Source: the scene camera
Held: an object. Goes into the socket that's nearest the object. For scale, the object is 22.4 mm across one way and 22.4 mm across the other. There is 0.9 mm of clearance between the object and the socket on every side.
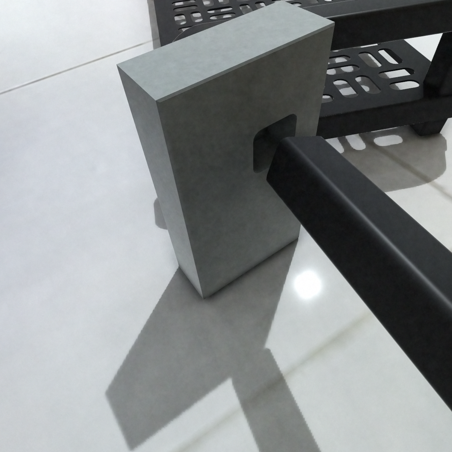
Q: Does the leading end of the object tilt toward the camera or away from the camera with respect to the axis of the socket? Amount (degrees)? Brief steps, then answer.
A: If it were straight, the object would be seen about 59° from end-on
It's seen about 50° from end-on
Its rear end leans 59 - 50 = 9° toward the camera, so its leading end points away from the camera
Final answer: Away, 9 degrees

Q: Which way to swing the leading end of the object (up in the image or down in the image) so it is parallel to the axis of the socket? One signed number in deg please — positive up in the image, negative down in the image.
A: -7

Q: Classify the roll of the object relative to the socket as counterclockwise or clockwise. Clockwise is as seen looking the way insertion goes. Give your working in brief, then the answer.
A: Across its leading end, its midline runs from (285, 181) to (303, 135)
Matched to the socket, that would run from (292, 179) to (295, 137)
So it's rolled about 19° clockwise
Final answer: Clockwise

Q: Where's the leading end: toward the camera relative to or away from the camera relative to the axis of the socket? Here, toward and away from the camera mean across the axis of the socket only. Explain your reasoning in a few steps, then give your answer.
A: Leading end at (293, 159), socket at (274, 144)
Gap along the axis ≈ 14.5 mm
Pushed straight in, it lands at (271, 142)
Its miss has a component of 4.3 px toward the camera
Scale that way ≈ 1.3 px/mm
Offset = 4.3 / 1.3 = 3.3 mm
Final answer: Toward

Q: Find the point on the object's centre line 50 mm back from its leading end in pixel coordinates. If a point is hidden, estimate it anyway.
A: (374, 244)

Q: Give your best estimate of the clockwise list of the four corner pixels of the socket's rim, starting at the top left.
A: (253, 133), (297, 110), (292, 153), (253, 176)

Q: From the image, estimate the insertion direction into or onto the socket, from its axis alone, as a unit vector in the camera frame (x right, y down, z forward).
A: [-0.56, -0.61, 0.56]

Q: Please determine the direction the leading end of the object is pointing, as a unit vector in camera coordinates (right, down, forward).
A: [-0.38, -0.66, 0.65]
